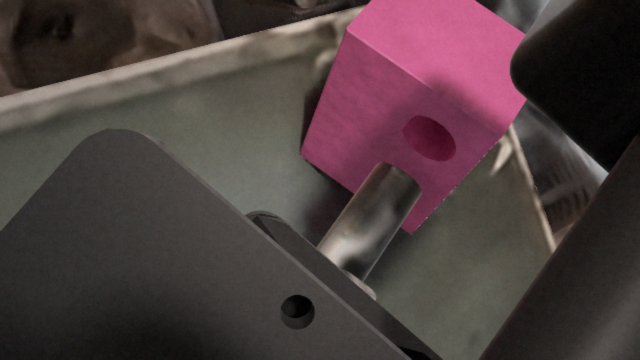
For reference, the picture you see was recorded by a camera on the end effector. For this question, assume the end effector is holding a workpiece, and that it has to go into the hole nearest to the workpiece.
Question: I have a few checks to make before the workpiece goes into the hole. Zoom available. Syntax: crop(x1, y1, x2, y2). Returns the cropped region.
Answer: crop(290, 100, 510, 320)
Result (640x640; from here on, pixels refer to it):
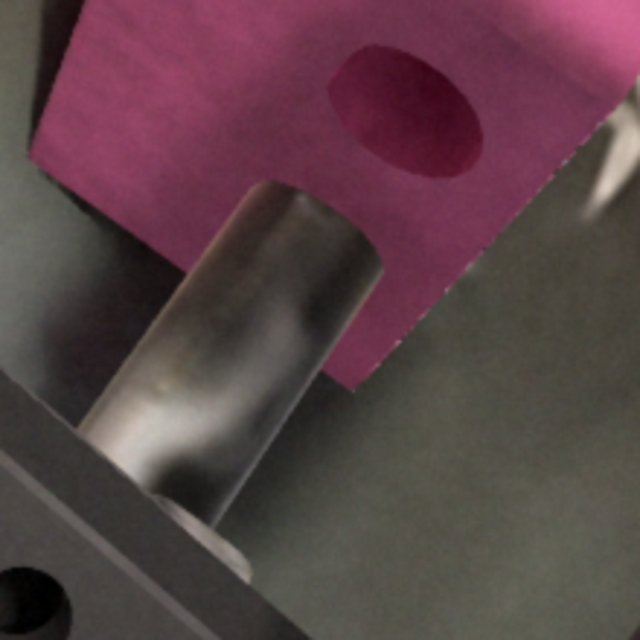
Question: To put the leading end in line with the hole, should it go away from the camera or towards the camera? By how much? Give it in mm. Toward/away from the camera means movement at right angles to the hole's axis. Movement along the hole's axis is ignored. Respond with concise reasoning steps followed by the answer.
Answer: Leading end at (316, 229), hole at (403, 113)
Gap along the axis ≈ 18.0 mm
Pushed straight in, it lands at (402, 110)
Its miss has a component of 1.9 px towards the camera
Scale that way ≈ 5.65 px/mm
Offset = 1.9 / 5.65 = 0.3 mm
=> 0.3 mm away
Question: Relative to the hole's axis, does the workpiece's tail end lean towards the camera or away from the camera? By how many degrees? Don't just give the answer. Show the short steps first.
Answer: If it were straight, the workpiece would be seen about 58° from end-on
It's seen about 67° from end-on
Its tail end leans 67 - 58 = 9° away from the camera, so its leading end points towards the camera
=> 9° away
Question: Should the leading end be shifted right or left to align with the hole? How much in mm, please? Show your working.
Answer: Leading end at (316, 229), hole at (403, 113)
Gap along the axis ≈ 18.0 mm
Pushed straight in, it lands at (402, 110)
Its miss has a component of 2.2 px left
Scale that way ≈ 9.56 px/mm
Offset = 2.2 / 9.56 = 0.2 mm
=> 0.2 mm right
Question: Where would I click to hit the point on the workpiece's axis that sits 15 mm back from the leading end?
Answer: (235, 344)
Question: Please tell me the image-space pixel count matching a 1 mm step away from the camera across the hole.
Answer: 5.6
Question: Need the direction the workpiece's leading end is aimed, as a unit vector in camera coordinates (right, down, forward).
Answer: [0.57, -0.76, 0.32]
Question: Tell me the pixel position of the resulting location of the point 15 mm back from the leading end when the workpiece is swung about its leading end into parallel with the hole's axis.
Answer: (239, 336)
